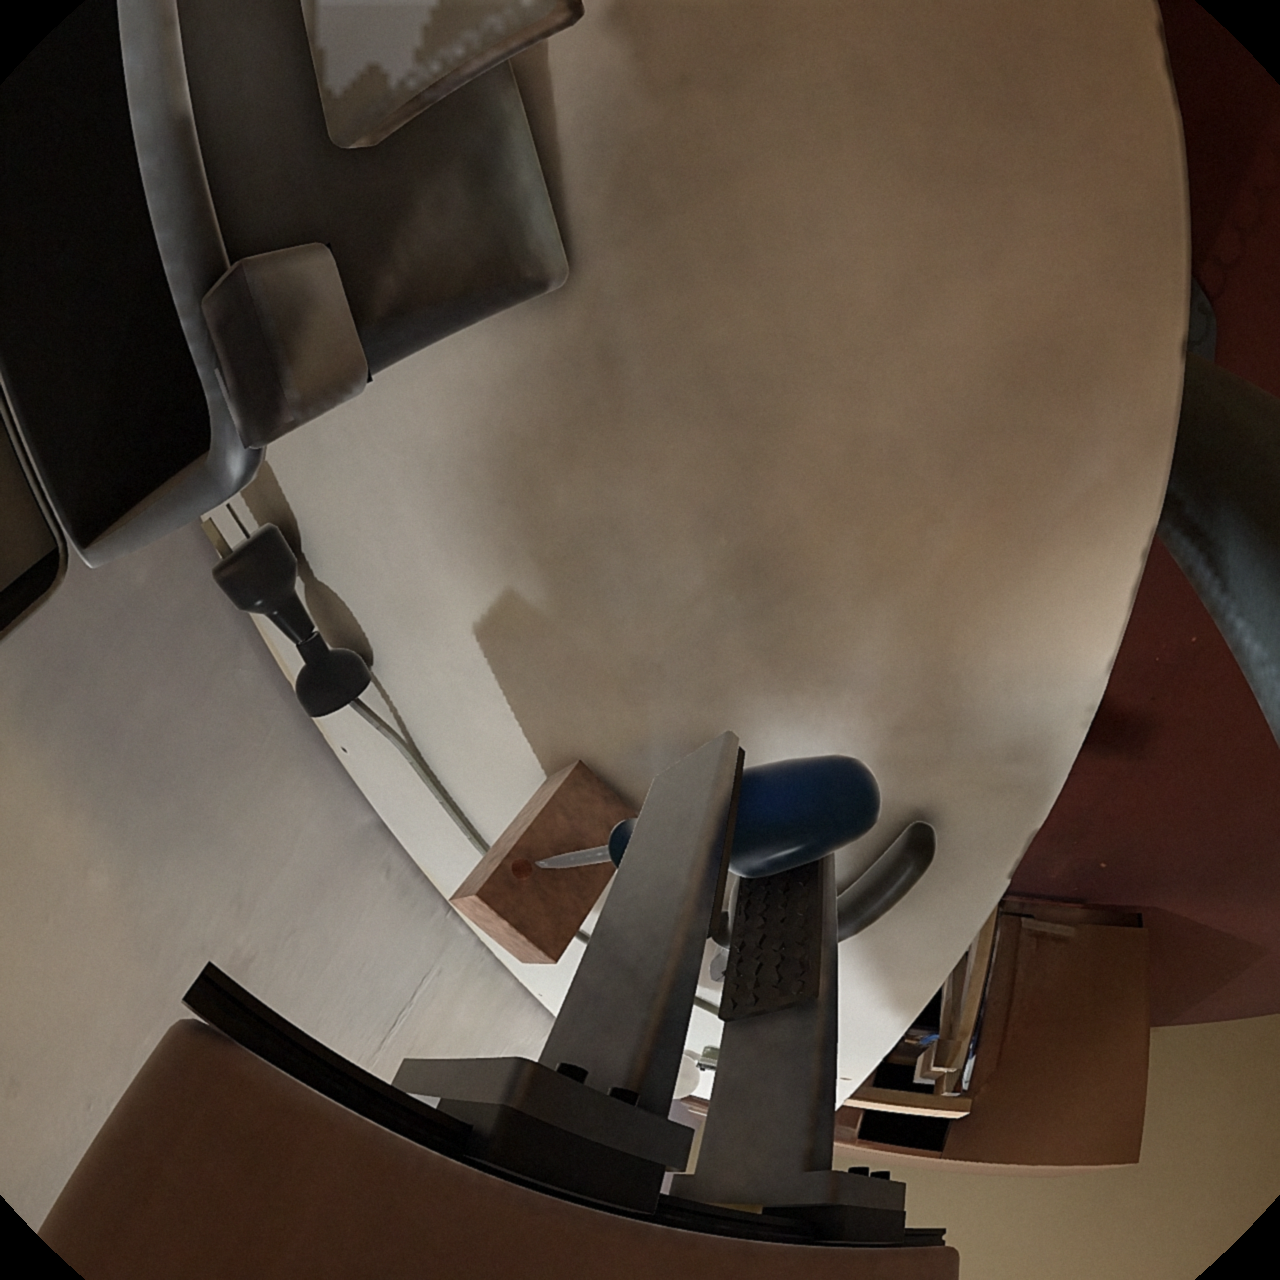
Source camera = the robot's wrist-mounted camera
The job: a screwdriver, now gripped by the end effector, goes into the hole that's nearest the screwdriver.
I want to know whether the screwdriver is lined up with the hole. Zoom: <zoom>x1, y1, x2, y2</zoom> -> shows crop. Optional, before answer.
<zoom>480, 820, 580, 920</zoom>
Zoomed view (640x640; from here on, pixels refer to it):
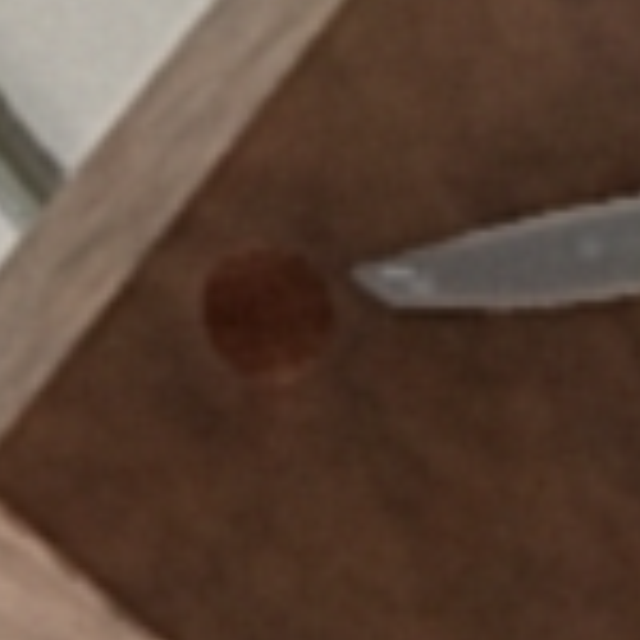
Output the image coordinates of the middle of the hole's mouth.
(268, 311)
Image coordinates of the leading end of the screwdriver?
(376, 288)
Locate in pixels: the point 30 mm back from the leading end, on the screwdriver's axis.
(611, 248)
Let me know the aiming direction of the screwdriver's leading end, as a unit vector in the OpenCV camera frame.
[-0.57, 0.39, 0.72]
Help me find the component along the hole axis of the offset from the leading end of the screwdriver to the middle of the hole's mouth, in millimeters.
1.1 mm
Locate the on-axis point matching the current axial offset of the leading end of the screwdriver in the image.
(276, 309)
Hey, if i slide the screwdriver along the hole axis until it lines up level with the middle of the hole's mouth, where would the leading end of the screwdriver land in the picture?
(368, 290)
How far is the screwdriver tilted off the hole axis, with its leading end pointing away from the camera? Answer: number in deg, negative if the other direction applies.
3
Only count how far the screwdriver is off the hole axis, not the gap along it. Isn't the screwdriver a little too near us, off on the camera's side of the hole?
No
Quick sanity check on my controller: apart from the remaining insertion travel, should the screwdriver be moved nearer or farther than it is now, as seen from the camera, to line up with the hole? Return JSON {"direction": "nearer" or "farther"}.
{"direction": "nearer"}
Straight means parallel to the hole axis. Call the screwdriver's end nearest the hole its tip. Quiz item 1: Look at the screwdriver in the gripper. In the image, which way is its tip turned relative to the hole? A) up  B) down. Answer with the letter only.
A
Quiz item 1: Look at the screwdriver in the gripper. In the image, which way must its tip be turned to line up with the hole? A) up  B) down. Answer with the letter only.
B
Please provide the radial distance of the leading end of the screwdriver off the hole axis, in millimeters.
7.1 mm
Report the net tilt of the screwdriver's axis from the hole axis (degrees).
4°
